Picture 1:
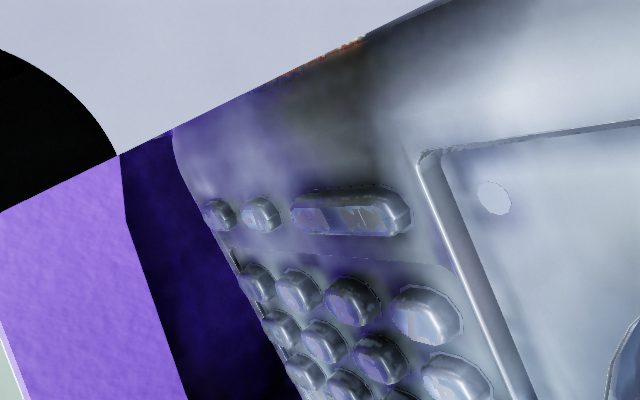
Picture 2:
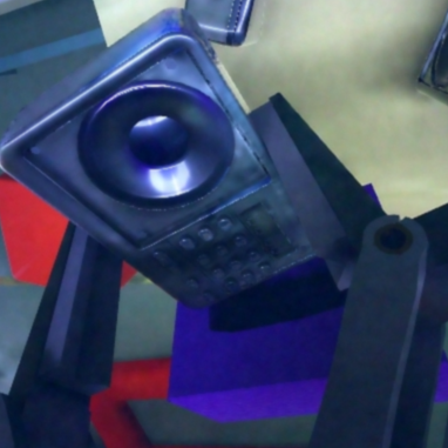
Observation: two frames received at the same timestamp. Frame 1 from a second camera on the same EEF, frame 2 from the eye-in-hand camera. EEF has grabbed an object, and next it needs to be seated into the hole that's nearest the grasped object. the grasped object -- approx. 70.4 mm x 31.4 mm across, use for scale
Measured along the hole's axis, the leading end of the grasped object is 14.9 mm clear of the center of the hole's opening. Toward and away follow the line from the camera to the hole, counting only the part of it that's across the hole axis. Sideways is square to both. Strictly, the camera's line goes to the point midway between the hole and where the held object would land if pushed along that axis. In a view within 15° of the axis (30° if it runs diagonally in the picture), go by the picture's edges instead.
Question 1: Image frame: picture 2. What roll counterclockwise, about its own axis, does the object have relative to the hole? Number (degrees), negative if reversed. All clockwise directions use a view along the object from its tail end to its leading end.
11.1
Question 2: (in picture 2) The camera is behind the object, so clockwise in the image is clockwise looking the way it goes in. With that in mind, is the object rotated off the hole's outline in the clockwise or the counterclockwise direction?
It's rotated off in the counterclockwise direction.
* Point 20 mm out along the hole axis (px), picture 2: (255, 267)
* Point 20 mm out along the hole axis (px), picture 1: (302, 316)
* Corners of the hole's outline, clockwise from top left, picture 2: (210, 272), (341, 235), (362, 306), (207, 337)
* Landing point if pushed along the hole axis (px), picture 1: (274, 268)
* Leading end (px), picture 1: (314, 273)
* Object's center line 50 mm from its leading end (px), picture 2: (194, 197)
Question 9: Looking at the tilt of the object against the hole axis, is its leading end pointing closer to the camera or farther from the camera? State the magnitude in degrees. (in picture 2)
Closer, 0.2°
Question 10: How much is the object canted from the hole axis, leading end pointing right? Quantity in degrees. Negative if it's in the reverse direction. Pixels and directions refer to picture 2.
-1.0
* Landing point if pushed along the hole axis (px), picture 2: (265, 274)
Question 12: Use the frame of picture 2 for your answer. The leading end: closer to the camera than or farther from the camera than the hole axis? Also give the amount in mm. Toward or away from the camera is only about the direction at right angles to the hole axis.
Farther, 8.4 mm
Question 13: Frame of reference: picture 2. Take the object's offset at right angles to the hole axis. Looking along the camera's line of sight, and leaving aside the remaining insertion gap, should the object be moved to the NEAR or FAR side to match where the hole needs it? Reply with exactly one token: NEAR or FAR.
NEAR
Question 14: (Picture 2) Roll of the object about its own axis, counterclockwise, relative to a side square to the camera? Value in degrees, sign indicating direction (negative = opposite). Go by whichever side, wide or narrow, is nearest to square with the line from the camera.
-22.4
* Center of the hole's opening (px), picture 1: (249, 302)
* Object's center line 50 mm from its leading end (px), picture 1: (576, 309)
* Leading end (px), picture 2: (251, 260)
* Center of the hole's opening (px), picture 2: (274, 286)
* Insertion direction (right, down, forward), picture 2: [0.52, 0.64, 0.57]
